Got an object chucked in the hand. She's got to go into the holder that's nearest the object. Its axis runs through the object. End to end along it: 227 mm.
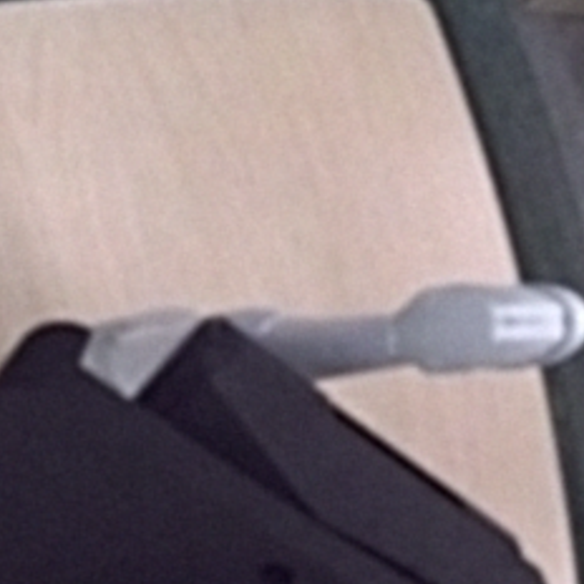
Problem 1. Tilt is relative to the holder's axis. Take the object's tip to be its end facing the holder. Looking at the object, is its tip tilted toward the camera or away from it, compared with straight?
away

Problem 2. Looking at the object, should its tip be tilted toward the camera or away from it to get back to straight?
toward

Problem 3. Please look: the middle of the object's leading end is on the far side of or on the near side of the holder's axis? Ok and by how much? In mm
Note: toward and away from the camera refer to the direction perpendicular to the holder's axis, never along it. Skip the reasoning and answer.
near side, 3 mm

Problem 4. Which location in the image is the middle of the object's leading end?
(140,363)

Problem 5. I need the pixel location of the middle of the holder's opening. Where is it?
(144,363)

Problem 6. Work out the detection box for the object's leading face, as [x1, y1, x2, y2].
[111, 334, 168, 393]

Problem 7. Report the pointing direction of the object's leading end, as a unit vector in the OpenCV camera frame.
[-0.29, 0.13, 0.95]

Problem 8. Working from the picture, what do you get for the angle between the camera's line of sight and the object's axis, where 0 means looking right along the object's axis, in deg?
13°

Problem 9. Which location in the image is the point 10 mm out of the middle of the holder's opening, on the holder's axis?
(152,362)

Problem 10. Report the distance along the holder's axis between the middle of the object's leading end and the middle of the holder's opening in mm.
Can't tell exactly from this far: about 0 to 13 mm. A closer look would settle it.

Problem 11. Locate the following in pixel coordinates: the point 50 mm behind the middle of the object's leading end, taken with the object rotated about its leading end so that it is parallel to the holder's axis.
(187,358)

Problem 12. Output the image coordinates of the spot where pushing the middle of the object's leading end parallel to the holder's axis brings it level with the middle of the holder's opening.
(138,363)
